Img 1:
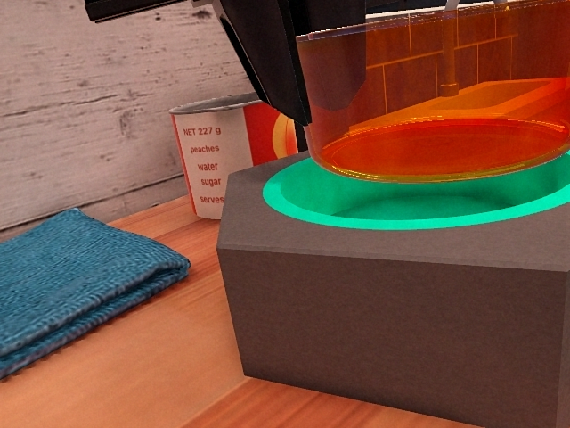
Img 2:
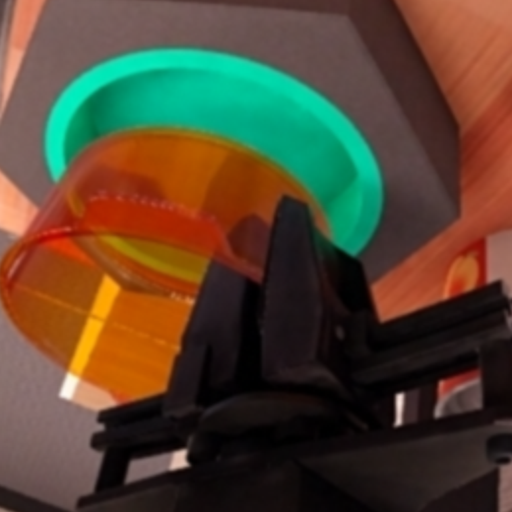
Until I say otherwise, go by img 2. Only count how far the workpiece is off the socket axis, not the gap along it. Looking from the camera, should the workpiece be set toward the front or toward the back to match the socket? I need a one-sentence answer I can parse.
It should be set toward the front.

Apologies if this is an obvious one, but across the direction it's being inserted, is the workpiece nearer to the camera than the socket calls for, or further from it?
further

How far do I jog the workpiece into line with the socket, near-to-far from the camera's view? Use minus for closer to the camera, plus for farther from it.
-12.2 mm
